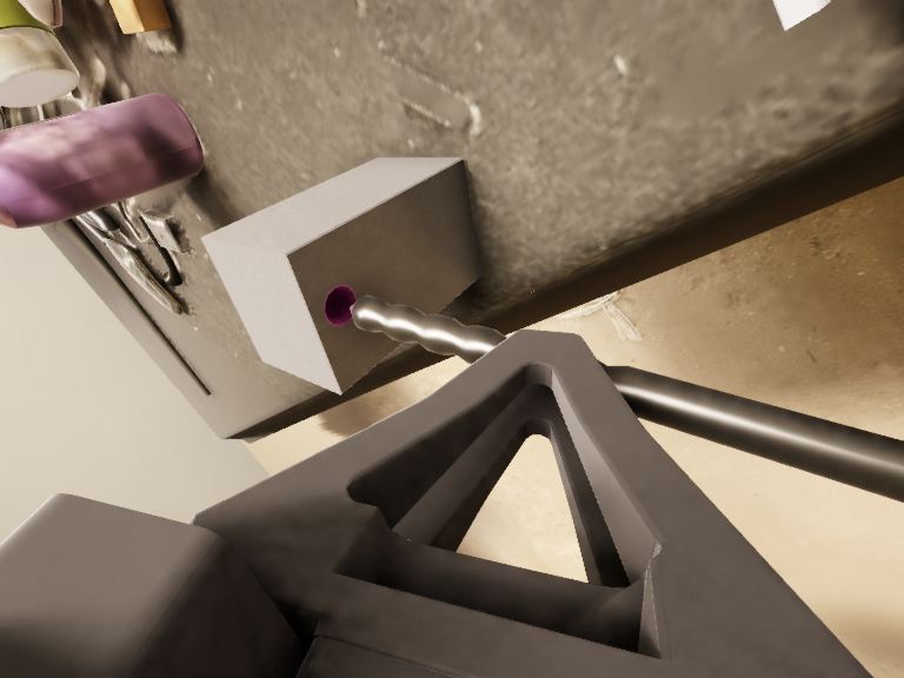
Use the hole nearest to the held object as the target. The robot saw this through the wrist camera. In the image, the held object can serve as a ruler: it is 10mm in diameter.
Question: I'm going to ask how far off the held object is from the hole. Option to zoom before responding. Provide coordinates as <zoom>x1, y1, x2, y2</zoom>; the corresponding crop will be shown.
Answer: <zoom>260, 200, 460, 400</zoom>
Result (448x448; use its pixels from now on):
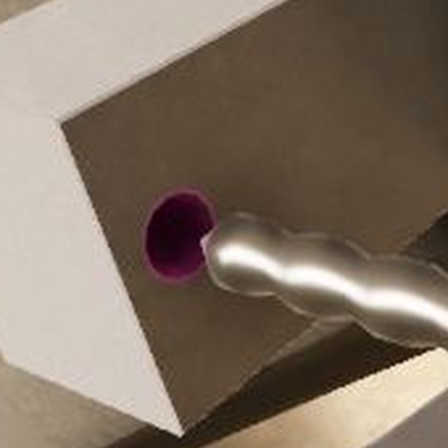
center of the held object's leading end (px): (200, 240)
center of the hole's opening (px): (180, 236)
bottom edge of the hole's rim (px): (169, 278)
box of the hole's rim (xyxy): [145, 193, 213, 278]
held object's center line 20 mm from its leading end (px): (322, 276)
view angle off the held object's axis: 49°
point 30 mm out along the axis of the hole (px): (346, 280)
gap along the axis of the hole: 7.1 mm
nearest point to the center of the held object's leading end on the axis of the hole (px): (216, 245)
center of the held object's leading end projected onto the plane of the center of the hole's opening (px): (164, 230)
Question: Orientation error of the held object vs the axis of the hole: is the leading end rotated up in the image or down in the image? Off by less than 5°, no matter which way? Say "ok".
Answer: ok
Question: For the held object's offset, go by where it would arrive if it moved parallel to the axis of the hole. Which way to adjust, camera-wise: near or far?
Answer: Far.
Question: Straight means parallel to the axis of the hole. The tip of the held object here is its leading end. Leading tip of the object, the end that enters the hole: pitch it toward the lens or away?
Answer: Away
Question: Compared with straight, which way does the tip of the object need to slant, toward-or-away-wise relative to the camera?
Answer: Away from the camera
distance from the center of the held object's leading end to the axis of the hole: 3.0 mm
